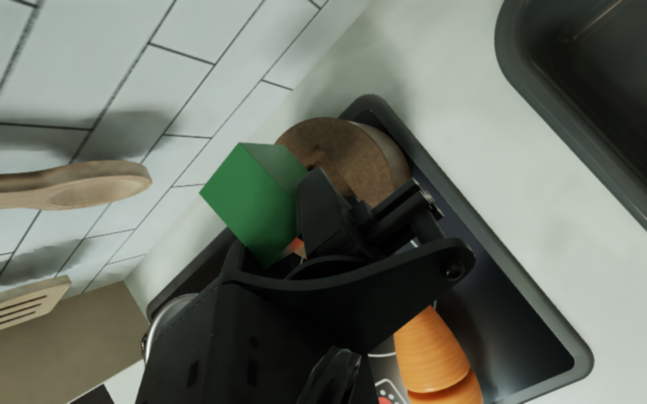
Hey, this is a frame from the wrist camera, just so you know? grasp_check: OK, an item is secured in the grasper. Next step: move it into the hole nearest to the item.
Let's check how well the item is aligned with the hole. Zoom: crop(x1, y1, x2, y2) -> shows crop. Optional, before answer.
crop(150, 60, 390, 300)
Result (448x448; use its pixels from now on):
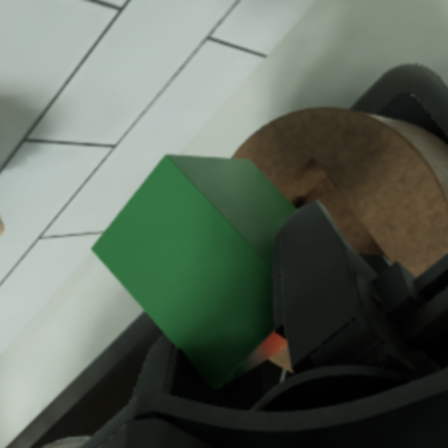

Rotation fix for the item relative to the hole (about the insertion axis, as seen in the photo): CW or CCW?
CW

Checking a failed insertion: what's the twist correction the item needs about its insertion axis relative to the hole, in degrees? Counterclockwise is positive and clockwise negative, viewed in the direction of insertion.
-6.3°

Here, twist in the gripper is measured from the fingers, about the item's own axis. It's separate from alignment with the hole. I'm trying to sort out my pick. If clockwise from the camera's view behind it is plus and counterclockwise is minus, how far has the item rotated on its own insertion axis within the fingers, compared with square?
-5.2°

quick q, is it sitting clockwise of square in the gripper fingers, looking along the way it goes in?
no

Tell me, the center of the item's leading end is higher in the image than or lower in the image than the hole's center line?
higher

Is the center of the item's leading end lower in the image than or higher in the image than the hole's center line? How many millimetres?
1.2 mm higher

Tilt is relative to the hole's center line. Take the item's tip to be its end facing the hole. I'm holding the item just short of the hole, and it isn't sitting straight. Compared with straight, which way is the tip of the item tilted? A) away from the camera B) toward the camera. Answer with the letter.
A

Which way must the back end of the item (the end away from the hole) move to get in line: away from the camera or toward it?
Away from the camera
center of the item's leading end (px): [268, 253]
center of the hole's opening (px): [319, 247]
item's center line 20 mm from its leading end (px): [230, 263]
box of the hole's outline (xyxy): [245, 157, 401, 335]
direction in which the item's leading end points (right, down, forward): [0.33, -0.12, 0.94]
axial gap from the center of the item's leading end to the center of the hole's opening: 27.4 mm
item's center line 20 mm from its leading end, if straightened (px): [222, 263]
